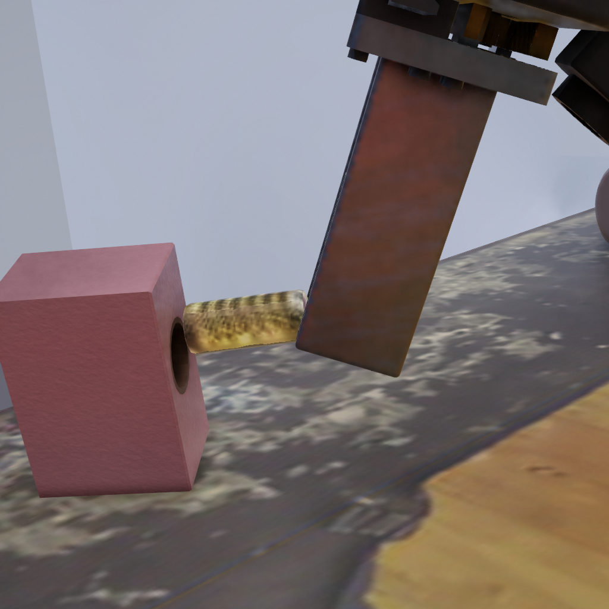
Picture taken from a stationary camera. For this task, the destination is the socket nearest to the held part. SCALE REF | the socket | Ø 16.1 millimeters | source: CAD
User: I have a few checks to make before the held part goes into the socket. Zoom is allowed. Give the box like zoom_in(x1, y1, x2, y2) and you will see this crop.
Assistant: zoom_in(90, 220, 330, 460)
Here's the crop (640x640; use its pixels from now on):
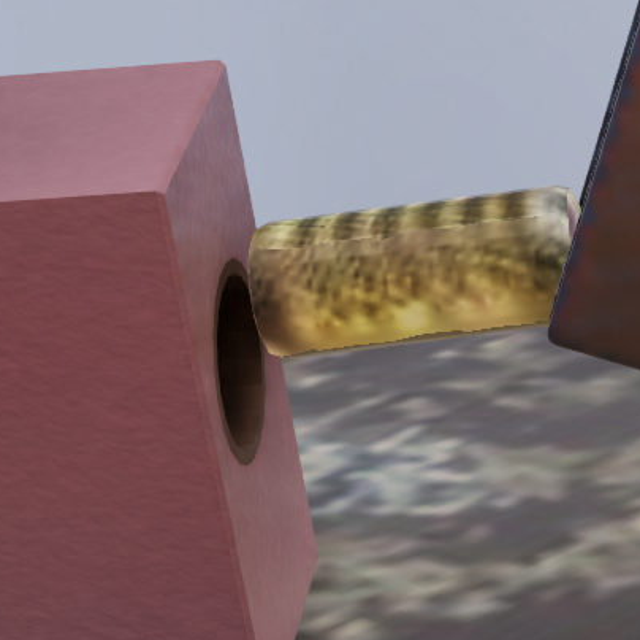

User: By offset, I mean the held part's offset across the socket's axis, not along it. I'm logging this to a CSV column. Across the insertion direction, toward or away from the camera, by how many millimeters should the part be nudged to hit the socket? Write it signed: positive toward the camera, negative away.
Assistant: -1.9

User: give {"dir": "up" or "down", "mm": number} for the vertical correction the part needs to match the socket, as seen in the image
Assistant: {"dir": "down", "mm": 6.1}

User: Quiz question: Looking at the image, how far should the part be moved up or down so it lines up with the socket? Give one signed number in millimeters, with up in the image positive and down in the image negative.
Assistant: -6.1 mm

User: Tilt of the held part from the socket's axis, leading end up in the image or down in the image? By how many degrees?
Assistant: Down, 3.6°

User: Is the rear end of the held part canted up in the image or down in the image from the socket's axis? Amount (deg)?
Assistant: Up, 3.6°

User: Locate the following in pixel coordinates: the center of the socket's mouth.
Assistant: (240, 361)

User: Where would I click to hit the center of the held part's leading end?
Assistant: (260, 292)

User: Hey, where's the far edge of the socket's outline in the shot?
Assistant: (261, 359)

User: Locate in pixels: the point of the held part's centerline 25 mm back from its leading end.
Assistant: (533, 257)

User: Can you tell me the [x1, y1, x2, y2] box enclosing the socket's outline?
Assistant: [217, 273, 261, 450]

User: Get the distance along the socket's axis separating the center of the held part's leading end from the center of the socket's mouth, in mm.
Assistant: 2.7 mm

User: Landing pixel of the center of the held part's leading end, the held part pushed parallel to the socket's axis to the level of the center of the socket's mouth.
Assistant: (230, 294)
